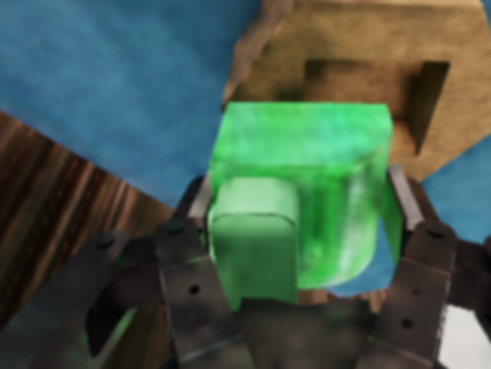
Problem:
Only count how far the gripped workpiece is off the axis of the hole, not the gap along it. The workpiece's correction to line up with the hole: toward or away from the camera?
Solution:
Away

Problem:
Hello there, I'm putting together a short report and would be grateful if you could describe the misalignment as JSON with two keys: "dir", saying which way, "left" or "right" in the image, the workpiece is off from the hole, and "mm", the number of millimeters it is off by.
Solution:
{"dir": "left", "mm": 30}

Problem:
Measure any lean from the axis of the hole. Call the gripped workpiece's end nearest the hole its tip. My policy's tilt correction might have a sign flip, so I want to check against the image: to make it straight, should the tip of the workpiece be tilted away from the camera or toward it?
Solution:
The tip should be tilted toward the camera.

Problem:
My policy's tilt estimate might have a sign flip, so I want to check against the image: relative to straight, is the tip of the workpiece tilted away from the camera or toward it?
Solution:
The tip is tilted away from the camera.
